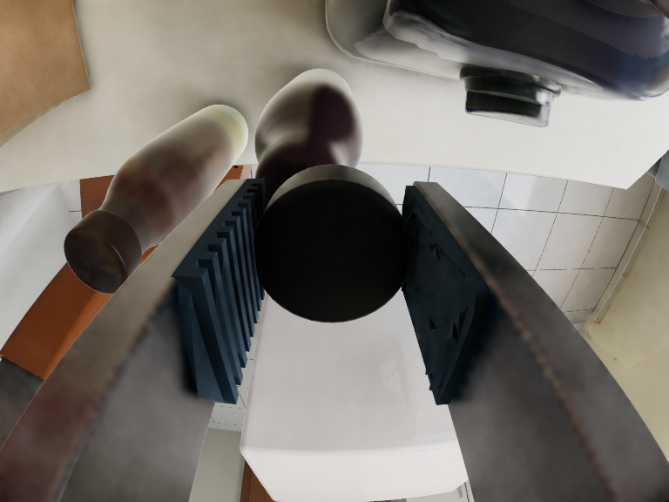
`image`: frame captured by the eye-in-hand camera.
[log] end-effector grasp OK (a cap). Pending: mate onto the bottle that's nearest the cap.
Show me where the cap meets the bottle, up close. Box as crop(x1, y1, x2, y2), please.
crop(190, 70, 450, 330)
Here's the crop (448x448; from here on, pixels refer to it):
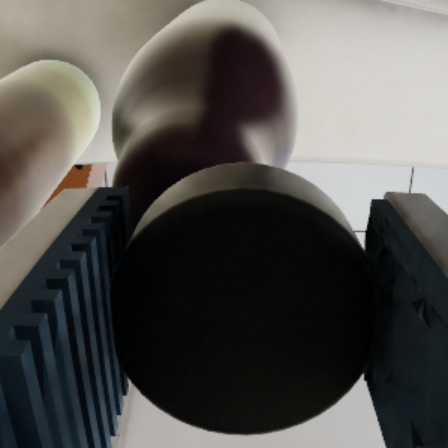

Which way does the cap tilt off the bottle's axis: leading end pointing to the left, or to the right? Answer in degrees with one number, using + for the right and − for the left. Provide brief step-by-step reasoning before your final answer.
Leading end at [244, 276]
10 mm back along its center line: [244, 309]
If it were straight, that would be at [244, 319]
The difference has a component of 1.3 px to the left
At about 8.34 px/mm, that's 1.3 / 8.34 = 0.2 mm
Its back end leans asin(0.2 / 10) = 1° that way, so its leading end points to the right
So: 1

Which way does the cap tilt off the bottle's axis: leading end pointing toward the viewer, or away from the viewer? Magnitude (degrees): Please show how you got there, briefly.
If it were straight, the cap would be seen about 32° from end-on
It's seen about 23° from end-on
Its back end leans 32 - 23 = 9° toward the viewer, so its leading end points away from the viewer
So: away, 9°

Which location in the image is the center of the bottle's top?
[183, 216]

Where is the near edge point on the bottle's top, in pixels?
[188, 155]

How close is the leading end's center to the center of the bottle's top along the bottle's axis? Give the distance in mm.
17.9 mm

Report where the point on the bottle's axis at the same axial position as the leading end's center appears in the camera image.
[171, 274]

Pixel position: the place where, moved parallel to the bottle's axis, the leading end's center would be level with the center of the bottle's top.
[244, 218]
